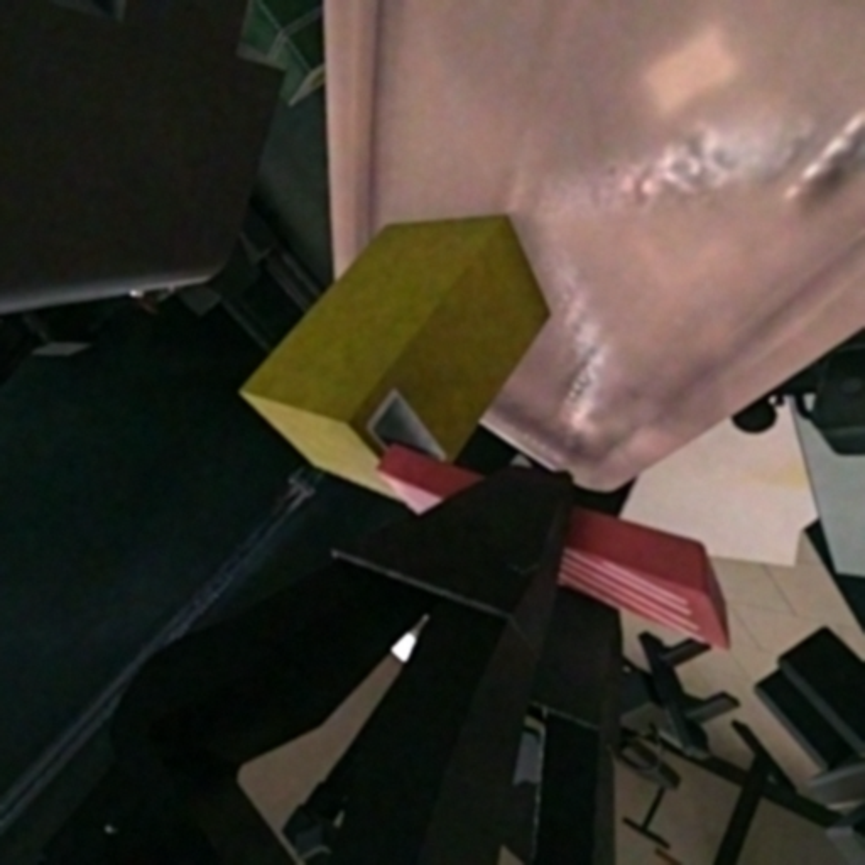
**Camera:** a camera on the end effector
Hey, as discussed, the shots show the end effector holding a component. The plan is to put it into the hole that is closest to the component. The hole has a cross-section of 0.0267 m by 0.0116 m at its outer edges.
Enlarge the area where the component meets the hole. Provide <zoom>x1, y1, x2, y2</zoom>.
<zoom>220, 200, 730, 710</zoom>
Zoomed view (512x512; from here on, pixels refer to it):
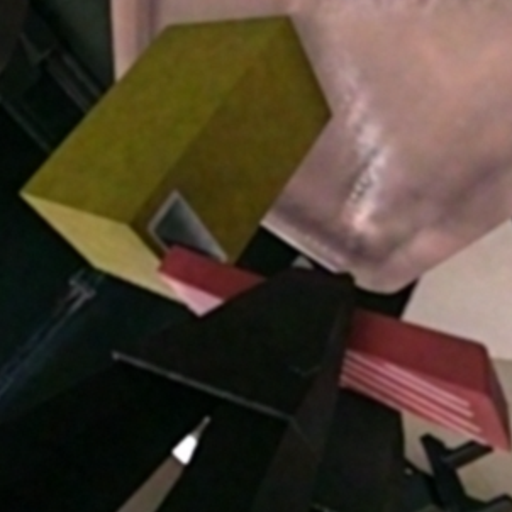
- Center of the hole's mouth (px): [189, 244]
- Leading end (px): [188, 283]
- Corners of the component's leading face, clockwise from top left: [172, 242], [219, 294], [202, 320], [153, 270]
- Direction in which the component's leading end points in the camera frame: [-0.69, -0.20, 0.69]
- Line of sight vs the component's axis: 45°
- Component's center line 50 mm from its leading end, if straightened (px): [357, 346]
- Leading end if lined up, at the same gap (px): [212, 250]
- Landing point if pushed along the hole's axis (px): [166, 275]
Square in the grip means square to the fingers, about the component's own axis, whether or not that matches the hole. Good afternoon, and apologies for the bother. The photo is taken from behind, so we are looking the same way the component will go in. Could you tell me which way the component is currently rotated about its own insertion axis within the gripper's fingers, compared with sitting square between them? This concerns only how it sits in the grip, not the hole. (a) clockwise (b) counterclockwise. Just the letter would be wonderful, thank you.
b
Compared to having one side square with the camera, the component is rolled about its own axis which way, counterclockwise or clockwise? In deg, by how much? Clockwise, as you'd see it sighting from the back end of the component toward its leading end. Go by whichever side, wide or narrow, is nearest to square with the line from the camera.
Clockwise, 18°
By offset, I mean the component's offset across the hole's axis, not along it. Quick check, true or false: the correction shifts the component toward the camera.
False
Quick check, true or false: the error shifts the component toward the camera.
True
